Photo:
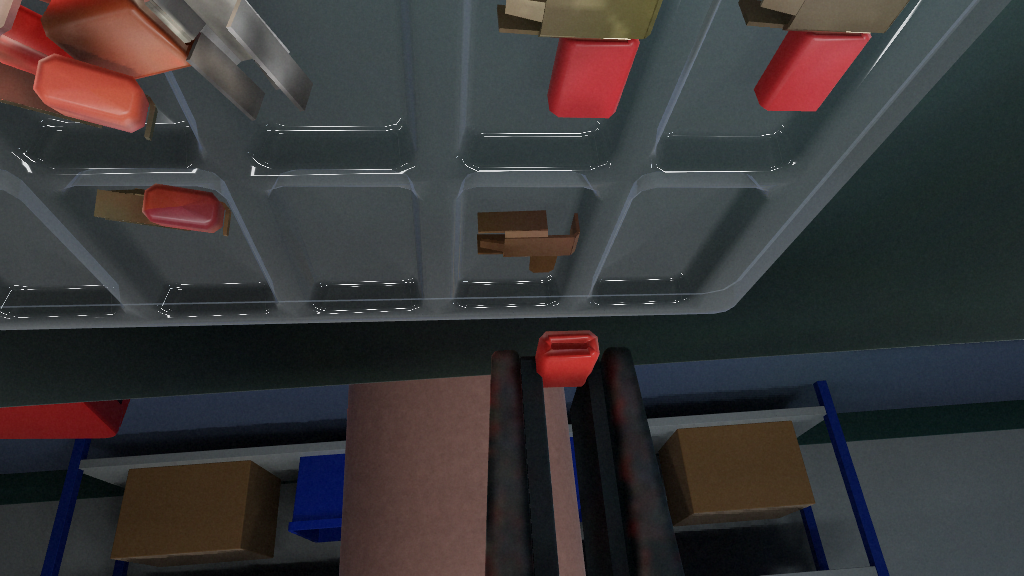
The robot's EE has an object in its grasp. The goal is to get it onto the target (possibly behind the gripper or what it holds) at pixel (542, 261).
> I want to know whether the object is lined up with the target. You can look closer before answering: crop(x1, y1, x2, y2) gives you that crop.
crop(430, 170, 700, 440)
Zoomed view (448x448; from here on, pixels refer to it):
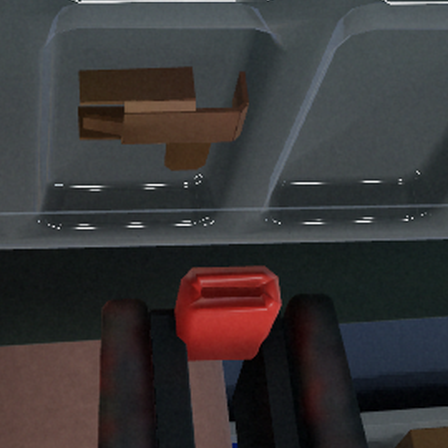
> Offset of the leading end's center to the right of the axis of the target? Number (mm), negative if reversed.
+1.6
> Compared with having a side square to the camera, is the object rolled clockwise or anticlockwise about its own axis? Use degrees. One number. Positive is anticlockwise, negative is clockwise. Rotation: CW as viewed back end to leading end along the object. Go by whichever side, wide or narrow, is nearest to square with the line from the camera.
-9
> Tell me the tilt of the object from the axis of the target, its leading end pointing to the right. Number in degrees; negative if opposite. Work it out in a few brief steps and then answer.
Leading end at (220, 292)
10 mm back along its center line: (231, 404)
If it were straight, that would be at (234, 404)
The difference has a component of 2.9 px to the left
At about 12.16 px/mm, that's 2.9 / 12.16 = 0.2 mm
Its back end leans asin(0.2 / 10) = 1° that way, so its leading end points to the right
Answer: +1
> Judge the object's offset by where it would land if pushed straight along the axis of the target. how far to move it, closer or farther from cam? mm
farther, 6.3 mm
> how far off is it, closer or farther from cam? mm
closer, 6.3 mm
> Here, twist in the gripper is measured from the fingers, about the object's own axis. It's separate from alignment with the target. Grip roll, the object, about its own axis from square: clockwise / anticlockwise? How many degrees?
clockwise, 1 deg
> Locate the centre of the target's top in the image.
(187, 151)
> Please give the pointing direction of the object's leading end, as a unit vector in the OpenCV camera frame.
[-0.05, -0.88, 0.47]
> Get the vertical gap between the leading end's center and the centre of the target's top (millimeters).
18.2 mm
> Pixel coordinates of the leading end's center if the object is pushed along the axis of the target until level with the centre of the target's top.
(199, 115)
